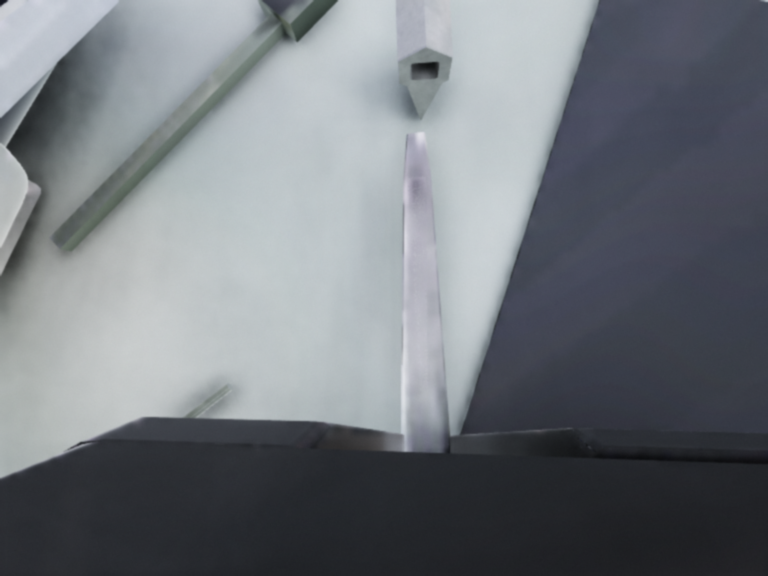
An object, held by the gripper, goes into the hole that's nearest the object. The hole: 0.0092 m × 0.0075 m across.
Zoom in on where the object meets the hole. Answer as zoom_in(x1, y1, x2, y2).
zoom_in(300, 10, 510, 220)
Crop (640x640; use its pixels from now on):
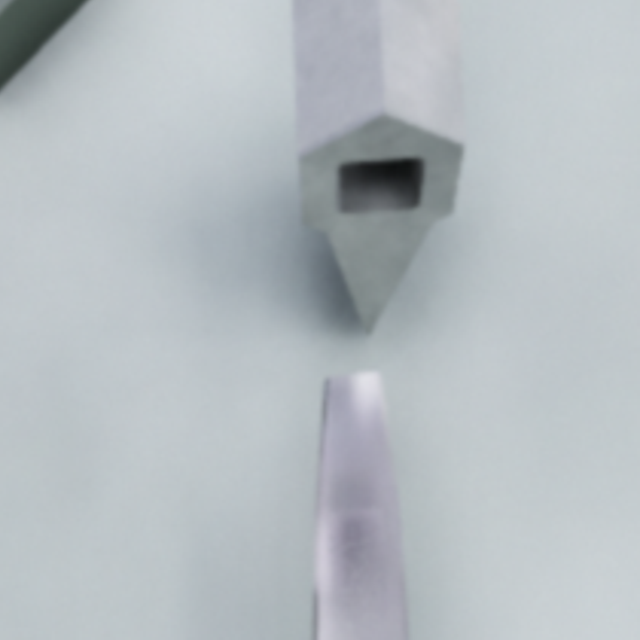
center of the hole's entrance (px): (379, 186)
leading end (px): (353, 388)
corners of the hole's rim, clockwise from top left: (336, 163), (425, 157), (418, 208), (335, 214)
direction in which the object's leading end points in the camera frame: [-0.01, -0.98, 0.21]
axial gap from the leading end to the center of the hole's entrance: 23 mm
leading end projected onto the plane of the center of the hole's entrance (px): (345, 190)

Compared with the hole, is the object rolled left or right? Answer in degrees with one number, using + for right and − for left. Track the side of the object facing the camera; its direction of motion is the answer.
-3.9

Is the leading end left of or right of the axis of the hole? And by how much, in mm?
4 mm left

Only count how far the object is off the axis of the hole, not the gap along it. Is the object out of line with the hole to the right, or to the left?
left

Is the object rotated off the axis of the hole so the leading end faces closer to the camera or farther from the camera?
farther

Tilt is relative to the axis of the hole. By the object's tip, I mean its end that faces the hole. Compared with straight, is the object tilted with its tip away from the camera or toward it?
It's tilted with its tip away from the camera.
